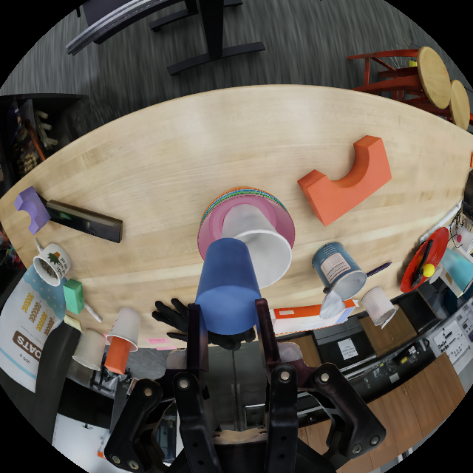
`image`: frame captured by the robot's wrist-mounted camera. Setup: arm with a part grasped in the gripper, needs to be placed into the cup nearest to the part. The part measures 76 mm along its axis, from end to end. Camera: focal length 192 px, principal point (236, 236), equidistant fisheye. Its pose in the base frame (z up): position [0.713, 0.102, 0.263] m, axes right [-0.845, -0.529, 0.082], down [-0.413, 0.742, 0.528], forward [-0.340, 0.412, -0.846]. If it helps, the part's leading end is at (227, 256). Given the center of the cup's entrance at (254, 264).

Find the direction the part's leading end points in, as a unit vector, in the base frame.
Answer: [-0.13, 0.18, -0.97]

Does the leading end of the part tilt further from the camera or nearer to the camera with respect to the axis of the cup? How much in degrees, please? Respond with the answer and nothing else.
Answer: 13 degrees further

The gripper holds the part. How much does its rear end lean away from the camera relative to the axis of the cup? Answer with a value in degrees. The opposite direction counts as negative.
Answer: -13

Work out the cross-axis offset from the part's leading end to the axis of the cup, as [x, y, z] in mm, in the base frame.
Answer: [-31.2, 0.7, 0.0]

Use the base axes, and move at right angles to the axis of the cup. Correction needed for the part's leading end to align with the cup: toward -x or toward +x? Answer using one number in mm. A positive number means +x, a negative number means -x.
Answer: -31.2

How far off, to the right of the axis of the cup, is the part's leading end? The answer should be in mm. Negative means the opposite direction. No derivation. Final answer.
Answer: -23.4

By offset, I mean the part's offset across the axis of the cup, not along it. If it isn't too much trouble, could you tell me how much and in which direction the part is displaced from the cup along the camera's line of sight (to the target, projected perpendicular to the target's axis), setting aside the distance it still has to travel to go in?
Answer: 20.6 mm toward the camera

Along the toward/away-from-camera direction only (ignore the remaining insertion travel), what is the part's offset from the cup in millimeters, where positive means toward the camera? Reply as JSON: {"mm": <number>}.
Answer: {"mm": 20.6}

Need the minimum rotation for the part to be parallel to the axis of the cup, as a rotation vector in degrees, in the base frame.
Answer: [-11, -7, 0]
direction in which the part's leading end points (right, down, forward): [-0.07, -0.33, 0.94]
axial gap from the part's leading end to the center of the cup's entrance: 6.4 mm
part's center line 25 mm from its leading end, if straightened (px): (229, 275)
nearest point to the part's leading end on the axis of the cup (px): (255, 269)
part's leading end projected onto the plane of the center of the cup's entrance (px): (227, 252)
